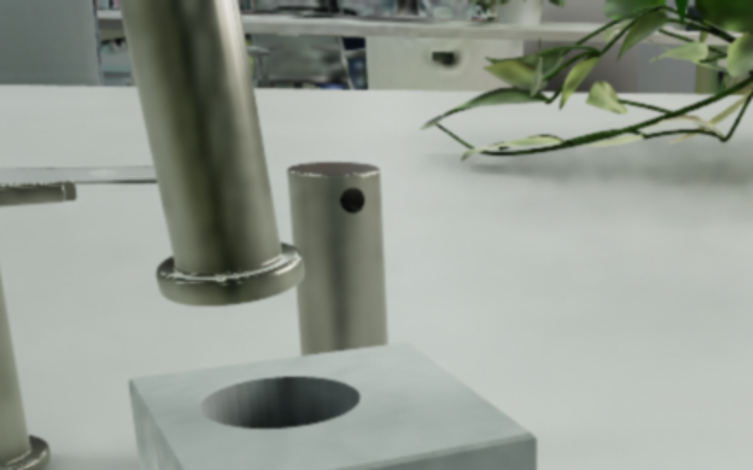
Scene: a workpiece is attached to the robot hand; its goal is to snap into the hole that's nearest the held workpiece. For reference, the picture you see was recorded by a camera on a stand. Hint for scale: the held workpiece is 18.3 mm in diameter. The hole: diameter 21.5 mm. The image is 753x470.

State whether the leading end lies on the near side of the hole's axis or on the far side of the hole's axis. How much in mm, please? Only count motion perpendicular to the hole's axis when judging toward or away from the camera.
1 mm to the near side
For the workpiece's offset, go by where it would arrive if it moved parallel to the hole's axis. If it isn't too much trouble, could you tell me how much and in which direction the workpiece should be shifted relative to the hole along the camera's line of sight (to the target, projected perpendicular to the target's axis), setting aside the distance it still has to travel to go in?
1 mm away from the camera
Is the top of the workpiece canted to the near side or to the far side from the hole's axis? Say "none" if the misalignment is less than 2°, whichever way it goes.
Near side
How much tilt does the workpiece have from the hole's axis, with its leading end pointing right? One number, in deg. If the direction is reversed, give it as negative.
+5
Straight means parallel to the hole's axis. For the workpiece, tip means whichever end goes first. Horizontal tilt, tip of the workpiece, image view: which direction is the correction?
Left
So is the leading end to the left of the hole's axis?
Yes
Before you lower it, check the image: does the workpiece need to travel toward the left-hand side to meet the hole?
No
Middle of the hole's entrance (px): (281, 401)
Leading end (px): (234, 284)
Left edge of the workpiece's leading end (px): (160, 293)
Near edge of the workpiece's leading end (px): (235, 306)
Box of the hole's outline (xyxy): [200, 376, 360, 428]
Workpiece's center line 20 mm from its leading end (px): (204, 132)
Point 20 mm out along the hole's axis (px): (270, 261)
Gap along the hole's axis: 17 mm
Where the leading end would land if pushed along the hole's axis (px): (246, 407)
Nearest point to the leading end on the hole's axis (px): (271, 280)
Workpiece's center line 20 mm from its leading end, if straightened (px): (219, 130)
